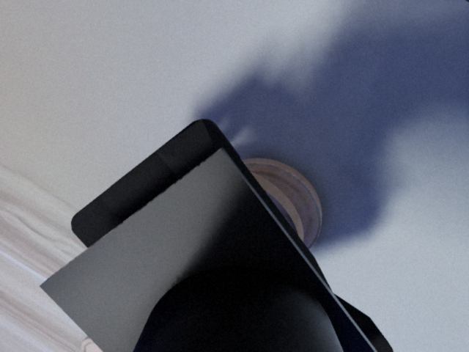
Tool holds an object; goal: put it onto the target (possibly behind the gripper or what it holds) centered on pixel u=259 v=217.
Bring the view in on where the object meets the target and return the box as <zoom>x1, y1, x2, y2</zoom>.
<zoom>120, 90, 370, 340</zoom>
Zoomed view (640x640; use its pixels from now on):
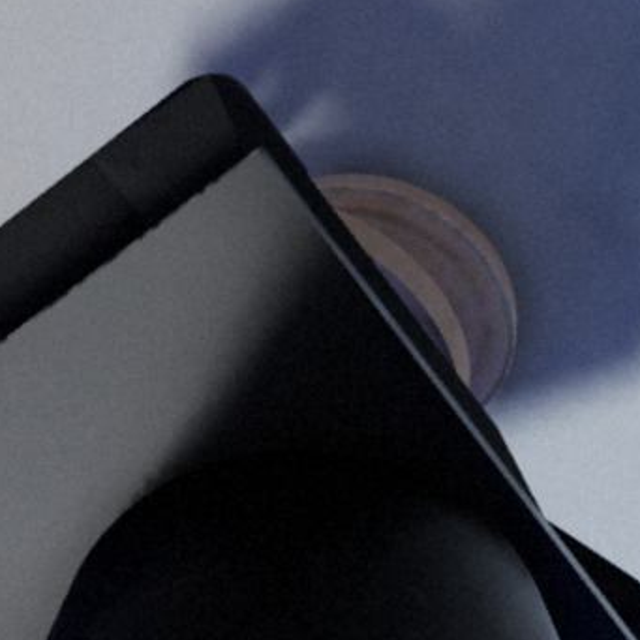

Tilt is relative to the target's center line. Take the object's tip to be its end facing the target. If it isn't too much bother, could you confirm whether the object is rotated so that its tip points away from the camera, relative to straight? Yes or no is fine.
No

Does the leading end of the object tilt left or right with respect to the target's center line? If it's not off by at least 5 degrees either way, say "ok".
right

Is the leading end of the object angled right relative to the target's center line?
yes

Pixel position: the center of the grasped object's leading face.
[316, 332]

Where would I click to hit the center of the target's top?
[357, 325]

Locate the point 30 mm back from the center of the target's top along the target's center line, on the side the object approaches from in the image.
[328, 396]

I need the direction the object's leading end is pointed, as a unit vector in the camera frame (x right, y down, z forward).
[0.46, -0.51, 0.73]

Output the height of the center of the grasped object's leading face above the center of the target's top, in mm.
10 mm

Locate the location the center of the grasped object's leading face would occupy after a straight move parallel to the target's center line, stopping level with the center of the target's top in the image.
[326, 311]
